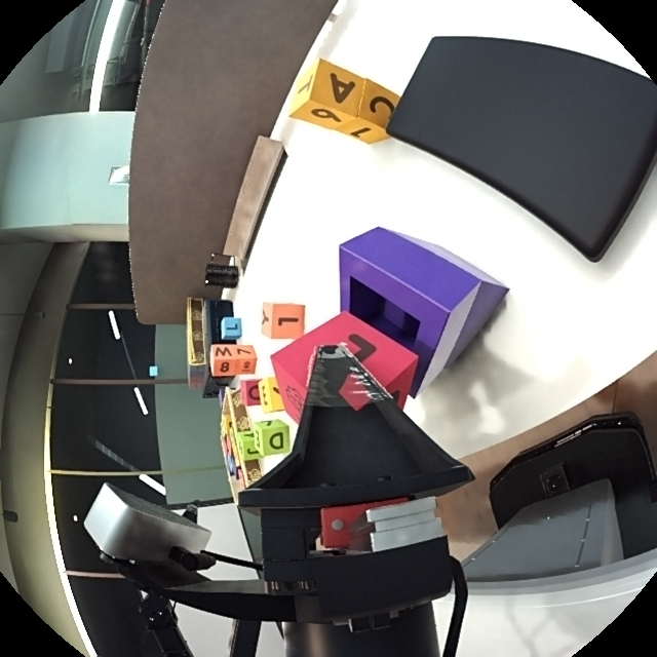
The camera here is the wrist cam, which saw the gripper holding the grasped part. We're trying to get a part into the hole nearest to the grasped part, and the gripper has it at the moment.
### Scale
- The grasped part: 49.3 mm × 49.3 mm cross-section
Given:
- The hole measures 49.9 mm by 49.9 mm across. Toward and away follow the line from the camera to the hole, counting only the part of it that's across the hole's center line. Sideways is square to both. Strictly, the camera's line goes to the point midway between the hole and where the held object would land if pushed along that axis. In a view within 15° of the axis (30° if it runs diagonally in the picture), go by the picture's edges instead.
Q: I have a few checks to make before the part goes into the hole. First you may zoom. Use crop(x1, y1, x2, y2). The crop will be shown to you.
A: crop(270, 160, 530, 420)
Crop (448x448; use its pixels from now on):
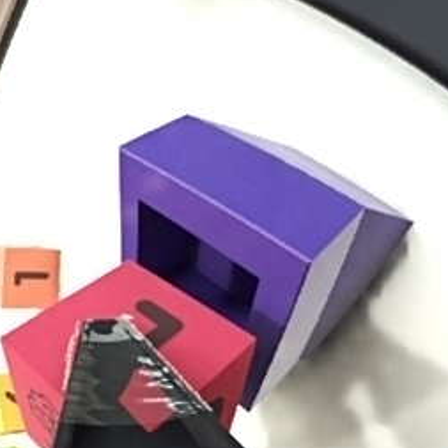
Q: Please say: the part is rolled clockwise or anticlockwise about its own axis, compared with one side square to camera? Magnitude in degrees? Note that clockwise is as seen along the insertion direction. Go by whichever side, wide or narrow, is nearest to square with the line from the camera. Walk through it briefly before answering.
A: Across its leading end, its midline runs from [129, 314] to [242, 394]
Square to the camera, that would run from [135, 293] to [228, 410]
So it's rolled about 28° anticlockwise
Answer: Anticlockwise, 28°
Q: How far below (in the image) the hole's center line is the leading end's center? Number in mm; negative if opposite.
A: 15.0
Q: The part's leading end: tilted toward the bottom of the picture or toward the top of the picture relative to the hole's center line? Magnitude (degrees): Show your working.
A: Leading end at [182, 351]
10 mm back along its center line: [161, 368]
If it were straight, that would be at [160, 370]
The difference has a component of 0.8 px toward the top of the picture
At about 3.16 px/mm, that's 0.8 / 3.16 = 0.3 mm
Its back end leans asin(0.3 / 10) = 2° that way, so its leading end points toward the bottom of the picture
Answer: Down, 2°
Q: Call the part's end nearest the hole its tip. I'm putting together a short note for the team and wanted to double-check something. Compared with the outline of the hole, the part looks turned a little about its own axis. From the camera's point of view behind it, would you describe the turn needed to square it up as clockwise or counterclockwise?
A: Clockwise
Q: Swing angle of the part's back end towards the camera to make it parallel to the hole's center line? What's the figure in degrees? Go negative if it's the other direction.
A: -5
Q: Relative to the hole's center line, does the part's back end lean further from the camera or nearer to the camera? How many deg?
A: Nearer, 5°
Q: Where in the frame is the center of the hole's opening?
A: [187, 289]
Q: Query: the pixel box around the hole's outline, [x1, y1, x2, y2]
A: [136, 198, 260, 372]
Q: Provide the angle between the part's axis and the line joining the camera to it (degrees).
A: 57°
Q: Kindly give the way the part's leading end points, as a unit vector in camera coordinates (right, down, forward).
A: [0.74, -0.46, 0.48]
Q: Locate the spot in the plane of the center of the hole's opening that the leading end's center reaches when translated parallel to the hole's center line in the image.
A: [215, 322]
